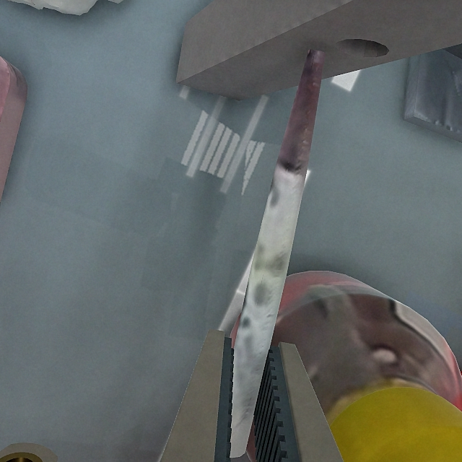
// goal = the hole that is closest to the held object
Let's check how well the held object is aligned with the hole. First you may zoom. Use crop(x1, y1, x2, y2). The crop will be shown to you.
crop(220, 10, 420, 210)
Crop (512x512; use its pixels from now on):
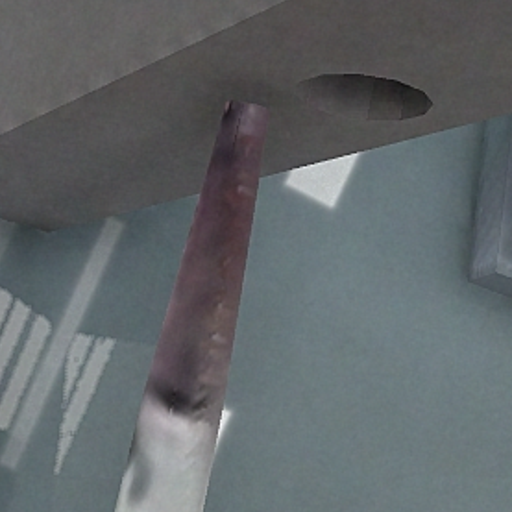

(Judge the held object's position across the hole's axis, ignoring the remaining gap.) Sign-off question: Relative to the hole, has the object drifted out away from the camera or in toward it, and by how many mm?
Out away from the camera, 1.4 mm

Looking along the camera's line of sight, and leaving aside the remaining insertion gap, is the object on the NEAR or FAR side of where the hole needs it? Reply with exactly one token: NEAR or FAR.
FAR

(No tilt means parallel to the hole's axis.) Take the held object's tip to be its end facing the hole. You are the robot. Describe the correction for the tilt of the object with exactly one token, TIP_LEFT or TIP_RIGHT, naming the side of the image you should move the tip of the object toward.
TIP_LEFT

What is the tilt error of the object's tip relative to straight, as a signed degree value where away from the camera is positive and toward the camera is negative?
-8.2°
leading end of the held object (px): (248, 106)
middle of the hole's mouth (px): (362, 98)
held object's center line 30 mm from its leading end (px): (171, 449)
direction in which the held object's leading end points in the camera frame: [0.19, -0.96, -0.22]
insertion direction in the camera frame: [0.18, -0.98, -0.07]
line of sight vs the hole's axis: 70.8 degrees
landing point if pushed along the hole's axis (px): (251, 90)
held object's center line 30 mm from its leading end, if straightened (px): (182, 452)
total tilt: 8.5 degrees
